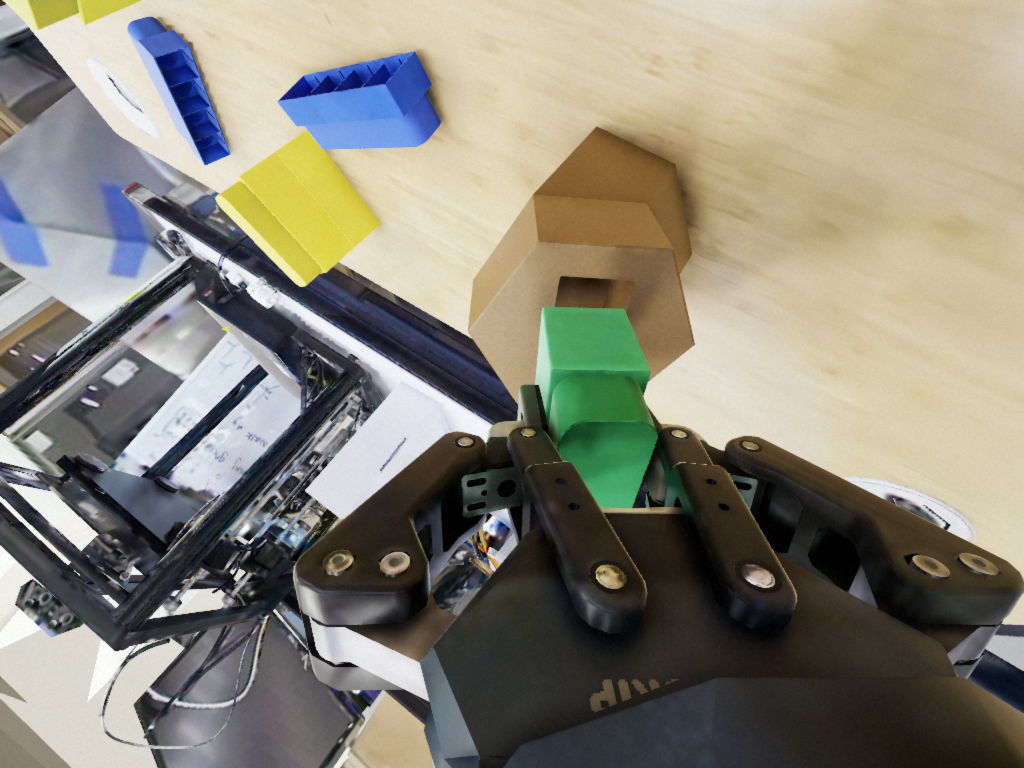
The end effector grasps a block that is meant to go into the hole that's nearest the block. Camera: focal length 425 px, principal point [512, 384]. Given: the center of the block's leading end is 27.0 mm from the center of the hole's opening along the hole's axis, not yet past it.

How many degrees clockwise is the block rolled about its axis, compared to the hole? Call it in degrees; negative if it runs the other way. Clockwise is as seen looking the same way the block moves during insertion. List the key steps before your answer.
Across its leading end, its midline runs from [536, 372] to [609, 374]
Matched to the hole, that would run from [536, 371] to [609, 375]
So it's rolled about 2° counterclockwise
Final answer: -2

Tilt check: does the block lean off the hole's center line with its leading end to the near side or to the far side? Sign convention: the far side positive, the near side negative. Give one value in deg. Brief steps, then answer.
Leading end at [573, 373]
50 mm back along its center line: [591, 467]
If it were straight, that would be at [589, 474]
The difference has a component of 6.0 px to the near side
At about 1.7 px/mm, that's 6.0 / 1.7 = 3.5 mm
Its tail end leans asin(3.5 / 50) = 4° that way, so its leading end points to the far side
Final answer: 4

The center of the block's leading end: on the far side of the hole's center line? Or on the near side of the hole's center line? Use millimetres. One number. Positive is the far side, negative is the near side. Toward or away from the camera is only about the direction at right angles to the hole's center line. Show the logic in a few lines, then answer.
Leading end at [573, 373], hole at [583, 338]
Gap along the axis ≈ 27.0 mm
Pushed straight in, it lands at [566, 334]
Its miss has a component of 8.0 px to the near side
Scale that way ≈ 1.67 px/mm
Offset = 8.0 / 1.67 = 4.8 mm
Final answer: -4.8

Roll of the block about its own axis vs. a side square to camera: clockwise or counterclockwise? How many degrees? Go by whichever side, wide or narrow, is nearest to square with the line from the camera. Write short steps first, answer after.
Across its leading end, its midline runs from [536, 372] to [609, 374]
Square to the camera, that would run from [536, 380] to [610, 366]
So it's rolled about 16° clockwise
Final answer: 16° clockwise

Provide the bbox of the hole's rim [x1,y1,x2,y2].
[540, 275, 636, 388]

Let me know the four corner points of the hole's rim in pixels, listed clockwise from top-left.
[560, 275], [636, 281], [601, 388], [540, 385]

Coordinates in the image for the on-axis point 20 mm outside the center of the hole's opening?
[589, 367]

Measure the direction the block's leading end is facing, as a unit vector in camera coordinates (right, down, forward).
[-0.01, -0.64, 0.77]
